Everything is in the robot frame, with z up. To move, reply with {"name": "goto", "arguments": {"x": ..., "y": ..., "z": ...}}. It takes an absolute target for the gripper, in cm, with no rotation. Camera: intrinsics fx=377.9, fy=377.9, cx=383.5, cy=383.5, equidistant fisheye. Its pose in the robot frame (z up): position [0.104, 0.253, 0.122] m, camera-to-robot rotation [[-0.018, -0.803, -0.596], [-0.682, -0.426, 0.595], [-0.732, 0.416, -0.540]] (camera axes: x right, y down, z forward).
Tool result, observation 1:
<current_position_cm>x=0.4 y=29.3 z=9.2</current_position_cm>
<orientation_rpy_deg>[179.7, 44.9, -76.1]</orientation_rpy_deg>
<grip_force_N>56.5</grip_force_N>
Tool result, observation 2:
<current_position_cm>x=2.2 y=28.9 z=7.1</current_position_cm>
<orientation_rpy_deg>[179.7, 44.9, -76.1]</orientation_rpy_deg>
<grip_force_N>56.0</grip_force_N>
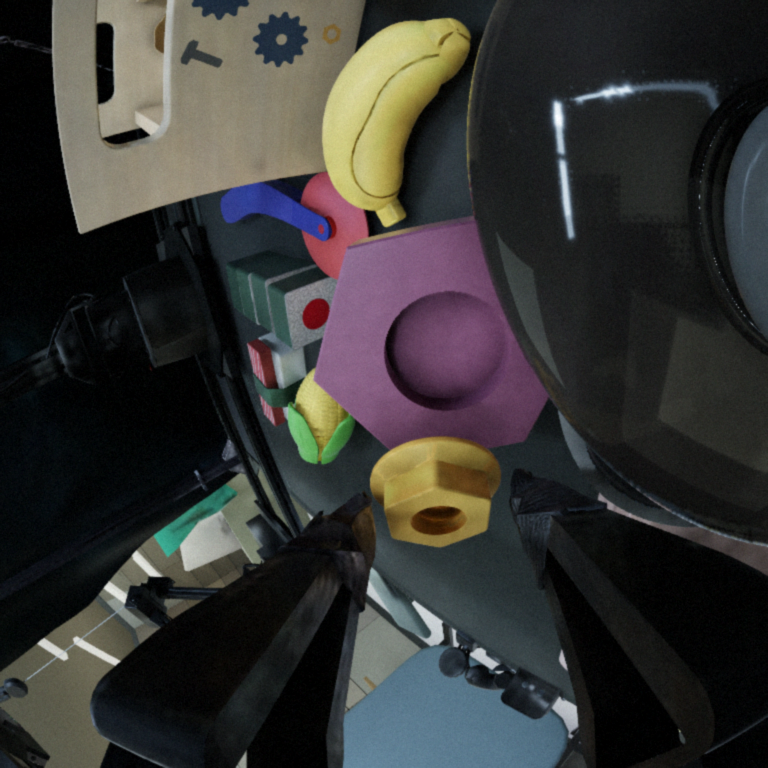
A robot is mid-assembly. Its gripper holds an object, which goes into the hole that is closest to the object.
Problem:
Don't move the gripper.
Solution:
{"name": "goto", "arguments": {"x": 2.2, "y": 28.9, "z": 7.1}}

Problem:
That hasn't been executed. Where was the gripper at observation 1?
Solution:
x=0.4 y=29.3 z=9.2

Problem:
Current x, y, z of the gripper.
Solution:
x=2.2 y=28.9 z=7.1

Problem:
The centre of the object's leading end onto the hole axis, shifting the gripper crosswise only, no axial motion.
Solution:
{"name": "goto", "arguments": {"x": 4.8, "y": 29.0, "z": 6.5}}

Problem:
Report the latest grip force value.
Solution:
56.0 N
